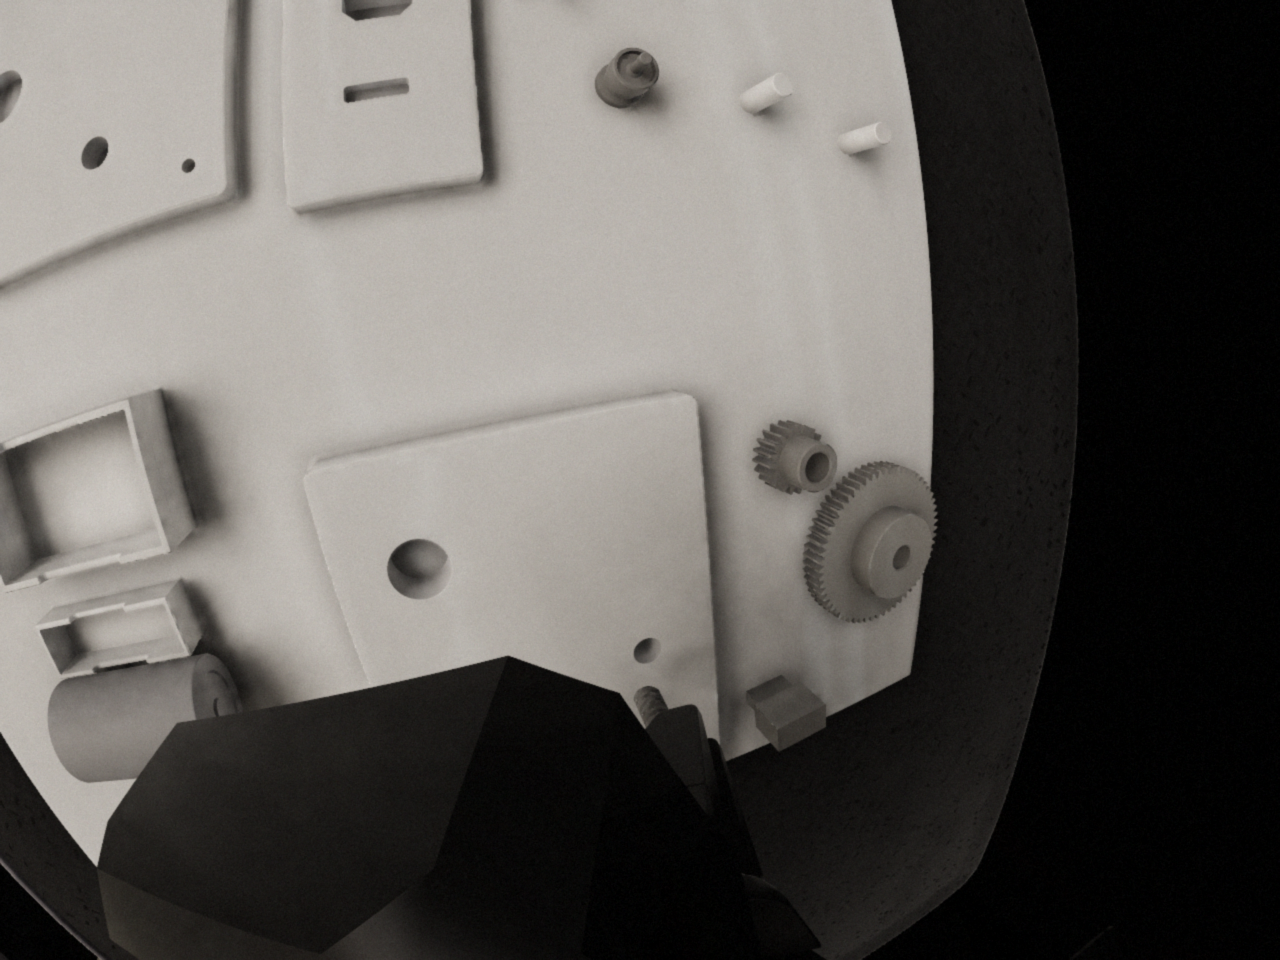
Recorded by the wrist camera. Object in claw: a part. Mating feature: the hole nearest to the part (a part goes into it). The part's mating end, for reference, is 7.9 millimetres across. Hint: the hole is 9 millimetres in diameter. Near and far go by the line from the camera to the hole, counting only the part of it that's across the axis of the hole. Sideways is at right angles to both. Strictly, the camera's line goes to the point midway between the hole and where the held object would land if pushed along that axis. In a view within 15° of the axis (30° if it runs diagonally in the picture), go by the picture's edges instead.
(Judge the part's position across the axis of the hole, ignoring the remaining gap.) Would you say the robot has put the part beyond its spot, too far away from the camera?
Yes

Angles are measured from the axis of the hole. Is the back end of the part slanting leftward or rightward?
It slants leftward.

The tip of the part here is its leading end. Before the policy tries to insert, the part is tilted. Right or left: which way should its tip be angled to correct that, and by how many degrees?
Left, 6 degrees

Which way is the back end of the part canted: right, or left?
It's canted left.

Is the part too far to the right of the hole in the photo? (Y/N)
N

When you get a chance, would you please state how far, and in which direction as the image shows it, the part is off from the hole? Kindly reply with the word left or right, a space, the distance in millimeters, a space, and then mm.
left 8.1 mm
